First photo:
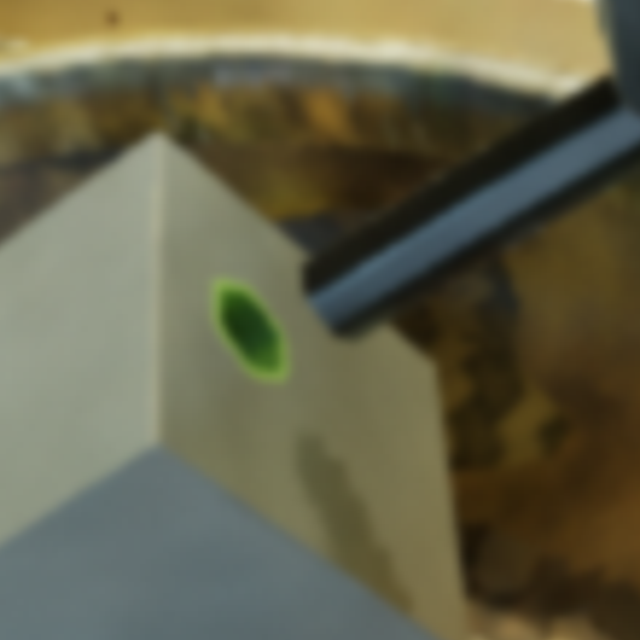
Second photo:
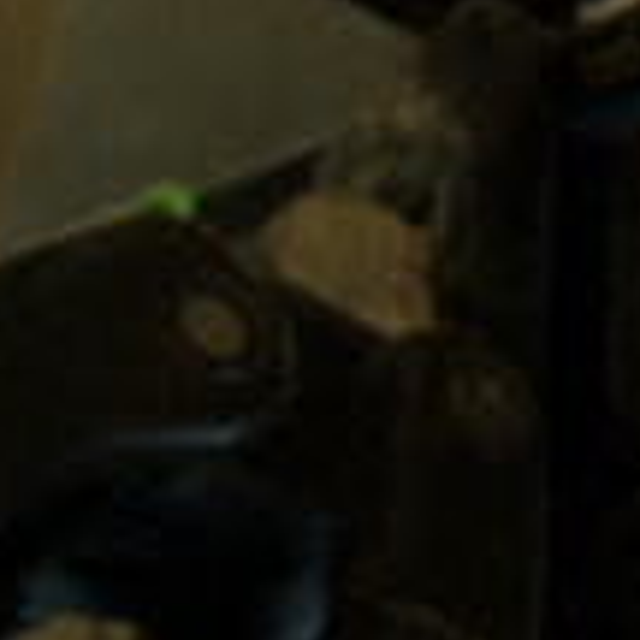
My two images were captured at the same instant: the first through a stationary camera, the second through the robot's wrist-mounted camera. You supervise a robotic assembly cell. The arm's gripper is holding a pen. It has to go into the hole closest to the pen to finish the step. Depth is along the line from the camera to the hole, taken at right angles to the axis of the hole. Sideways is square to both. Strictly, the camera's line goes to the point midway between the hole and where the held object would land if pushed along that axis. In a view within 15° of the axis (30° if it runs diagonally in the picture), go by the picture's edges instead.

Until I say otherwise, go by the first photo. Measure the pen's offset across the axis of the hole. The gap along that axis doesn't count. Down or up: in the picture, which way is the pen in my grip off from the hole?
down
